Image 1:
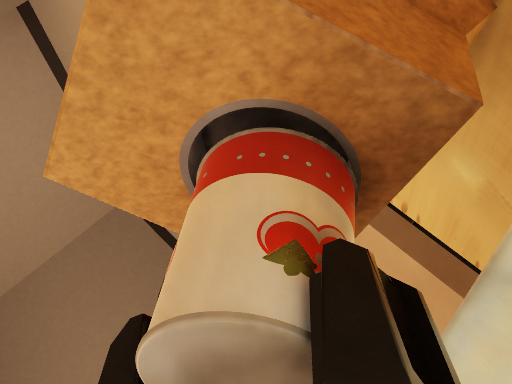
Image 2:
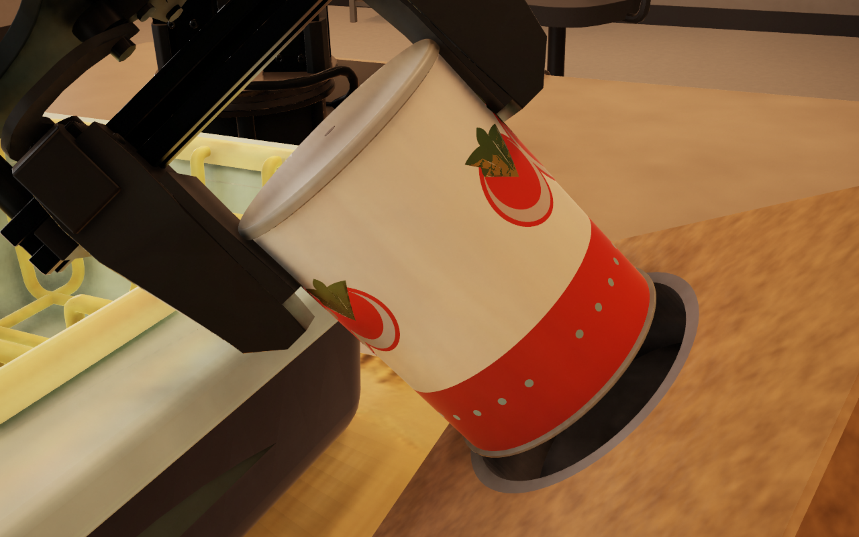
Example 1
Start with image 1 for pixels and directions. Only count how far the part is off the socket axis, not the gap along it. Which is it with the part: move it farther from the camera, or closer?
Move it closer to the camera, 2.2 mm.
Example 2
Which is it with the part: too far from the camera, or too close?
Too far from the camera, 2.2 mm.
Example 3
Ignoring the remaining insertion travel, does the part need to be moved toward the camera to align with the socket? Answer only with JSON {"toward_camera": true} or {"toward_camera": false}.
{"toward_camera": true}
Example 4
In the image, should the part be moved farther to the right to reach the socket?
No
